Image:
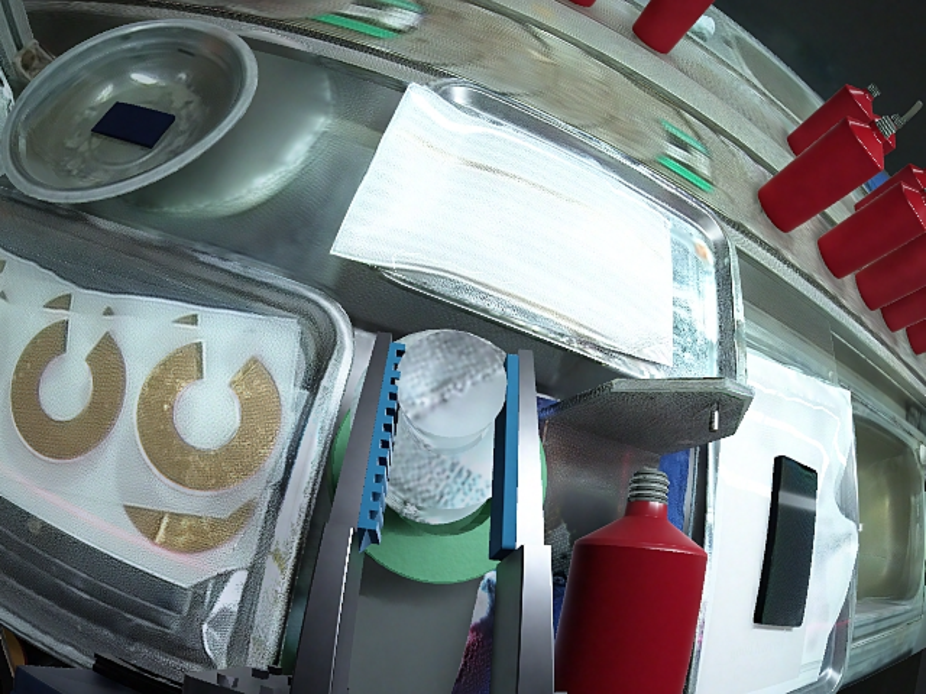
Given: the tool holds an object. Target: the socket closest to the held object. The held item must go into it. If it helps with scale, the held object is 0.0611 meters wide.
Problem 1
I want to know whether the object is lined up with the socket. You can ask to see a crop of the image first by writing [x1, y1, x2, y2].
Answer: [250, 230, 690, 670]
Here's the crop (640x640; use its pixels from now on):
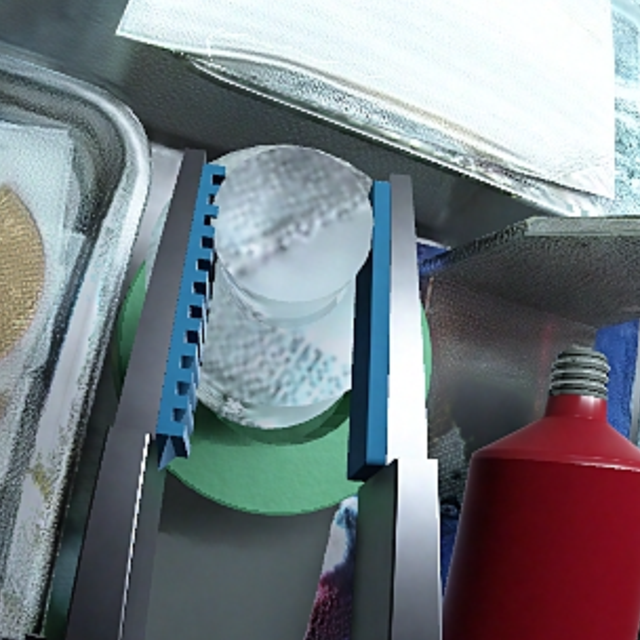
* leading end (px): (268, 332)
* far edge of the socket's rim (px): (366, 319)
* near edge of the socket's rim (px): (196, 383)
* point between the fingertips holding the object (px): (293, 193)
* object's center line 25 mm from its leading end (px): (271, 318)
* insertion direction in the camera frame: [-0.32, 0.34, 0.88]
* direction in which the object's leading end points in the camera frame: [-0.09, 0.39, 0.91]
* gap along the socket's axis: 15.2 mm
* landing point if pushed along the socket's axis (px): (256, 337)
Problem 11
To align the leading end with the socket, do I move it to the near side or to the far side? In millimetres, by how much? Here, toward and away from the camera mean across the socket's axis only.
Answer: far side, 8.0 mm
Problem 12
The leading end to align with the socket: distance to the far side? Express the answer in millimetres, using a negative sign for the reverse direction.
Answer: 8.0
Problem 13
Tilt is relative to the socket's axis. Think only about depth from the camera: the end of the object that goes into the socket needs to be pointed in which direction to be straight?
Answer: Toward the camera
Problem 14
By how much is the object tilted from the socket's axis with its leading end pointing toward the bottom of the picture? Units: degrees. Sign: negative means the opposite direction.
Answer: 7.1
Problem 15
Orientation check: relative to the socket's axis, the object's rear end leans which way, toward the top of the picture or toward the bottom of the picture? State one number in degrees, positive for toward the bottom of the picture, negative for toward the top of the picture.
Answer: -7.1
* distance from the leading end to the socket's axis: 11.0 mm
